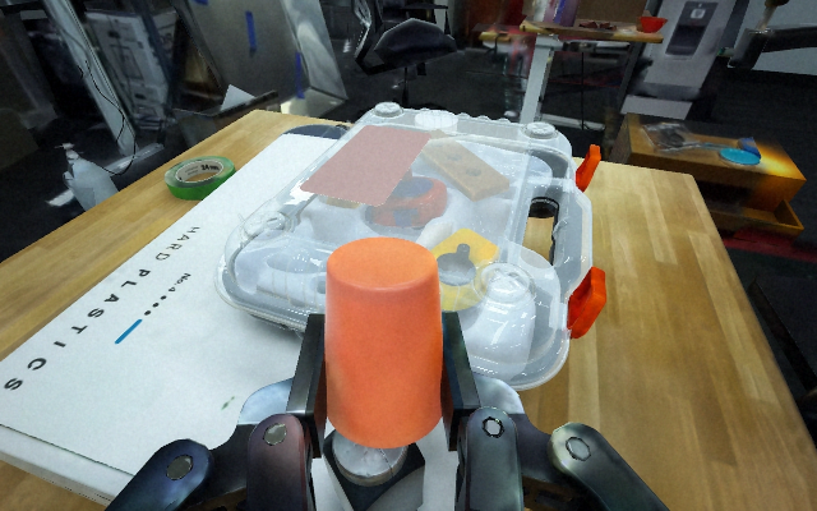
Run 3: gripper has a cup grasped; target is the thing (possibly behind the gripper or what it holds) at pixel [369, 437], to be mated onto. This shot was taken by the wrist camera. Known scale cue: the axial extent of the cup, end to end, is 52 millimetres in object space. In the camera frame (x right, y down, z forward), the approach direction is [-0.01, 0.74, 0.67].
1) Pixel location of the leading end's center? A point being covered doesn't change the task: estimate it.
(385,394)

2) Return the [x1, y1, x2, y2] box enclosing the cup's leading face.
[323, 352, 445, 450]

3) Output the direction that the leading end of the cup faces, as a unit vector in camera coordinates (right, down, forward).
[-0.01, 0.88, 0.47]

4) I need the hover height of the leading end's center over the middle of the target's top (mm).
37 mm

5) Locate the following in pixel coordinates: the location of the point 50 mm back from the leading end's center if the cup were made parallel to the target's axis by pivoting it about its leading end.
(378,294)

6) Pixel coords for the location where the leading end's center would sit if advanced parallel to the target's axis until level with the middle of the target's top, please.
(388,440)

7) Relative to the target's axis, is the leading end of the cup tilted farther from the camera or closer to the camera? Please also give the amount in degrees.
closer, 14°

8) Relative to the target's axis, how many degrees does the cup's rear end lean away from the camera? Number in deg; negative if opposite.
14

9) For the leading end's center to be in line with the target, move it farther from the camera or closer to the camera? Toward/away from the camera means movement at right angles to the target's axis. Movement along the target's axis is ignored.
farther

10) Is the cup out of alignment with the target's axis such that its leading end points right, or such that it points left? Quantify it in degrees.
left, 3°
